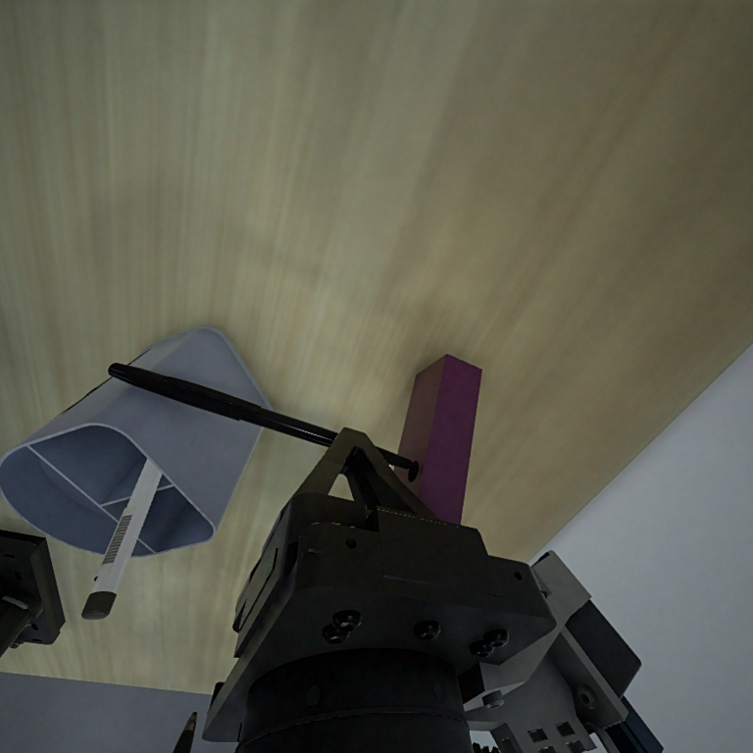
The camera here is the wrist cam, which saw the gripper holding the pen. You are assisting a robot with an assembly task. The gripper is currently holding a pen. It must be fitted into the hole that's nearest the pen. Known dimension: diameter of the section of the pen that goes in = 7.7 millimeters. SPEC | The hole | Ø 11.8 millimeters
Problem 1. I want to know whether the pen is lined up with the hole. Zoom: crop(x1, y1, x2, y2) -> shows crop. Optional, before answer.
crop(350, 420, 450, 520)
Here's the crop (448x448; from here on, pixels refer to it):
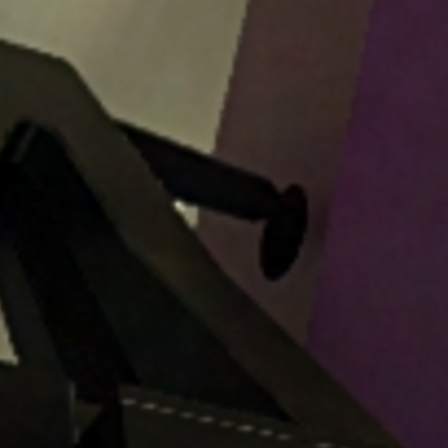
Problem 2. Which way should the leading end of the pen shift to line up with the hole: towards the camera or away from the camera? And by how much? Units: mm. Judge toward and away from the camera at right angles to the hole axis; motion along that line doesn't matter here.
towards, 1.5 mm
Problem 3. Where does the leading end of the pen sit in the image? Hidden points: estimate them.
[274, 204]
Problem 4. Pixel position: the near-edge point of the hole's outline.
[303, 239]
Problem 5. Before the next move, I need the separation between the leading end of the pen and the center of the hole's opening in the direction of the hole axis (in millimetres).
1.5 mm
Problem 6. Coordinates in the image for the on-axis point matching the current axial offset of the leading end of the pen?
[272, 228]
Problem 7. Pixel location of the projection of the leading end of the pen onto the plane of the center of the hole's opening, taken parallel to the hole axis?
[285, 208]
